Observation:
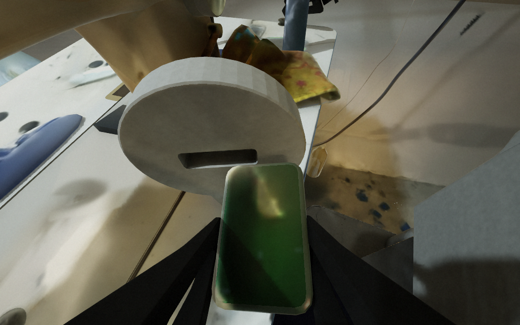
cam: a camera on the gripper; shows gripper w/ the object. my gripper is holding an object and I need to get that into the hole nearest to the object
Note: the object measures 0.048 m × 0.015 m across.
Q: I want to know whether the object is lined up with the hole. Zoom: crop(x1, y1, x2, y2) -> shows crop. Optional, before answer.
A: crop(80, 35, 370, 325)
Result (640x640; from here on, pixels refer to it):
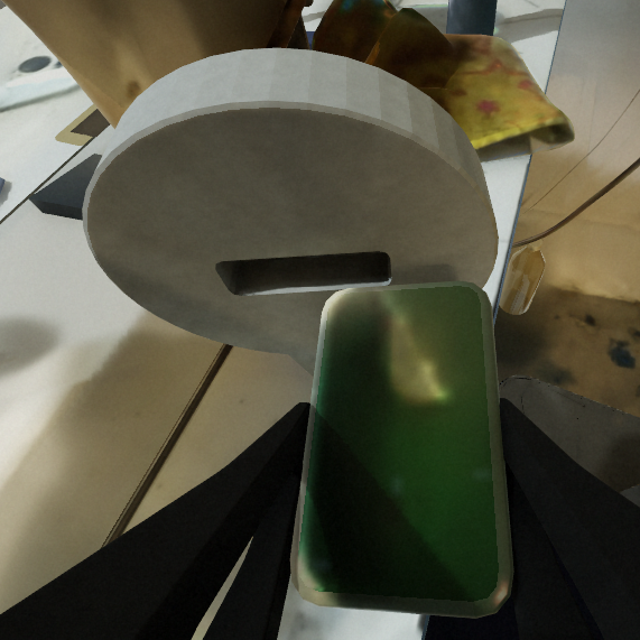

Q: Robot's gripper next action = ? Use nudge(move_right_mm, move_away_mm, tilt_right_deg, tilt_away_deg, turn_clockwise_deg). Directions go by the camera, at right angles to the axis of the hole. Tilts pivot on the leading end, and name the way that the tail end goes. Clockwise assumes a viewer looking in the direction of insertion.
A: nudge(-29.9, 2.5, 5, -5, 10)

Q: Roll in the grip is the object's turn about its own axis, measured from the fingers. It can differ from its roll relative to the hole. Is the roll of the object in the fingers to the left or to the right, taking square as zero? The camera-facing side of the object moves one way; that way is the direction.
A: left
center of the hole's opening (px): (306,274)
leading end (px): (407,292)
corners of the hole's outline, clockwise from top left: (210,262), (389,250), (392,286), (232,296)
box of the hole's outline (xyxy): [210, 250, 392, 296]
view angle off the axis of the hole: 55°
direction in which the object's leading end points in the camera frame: [0.03, -0.87, 0.49]
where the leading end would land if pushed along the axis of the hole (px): (405,269)
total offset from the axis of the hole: 30 mm
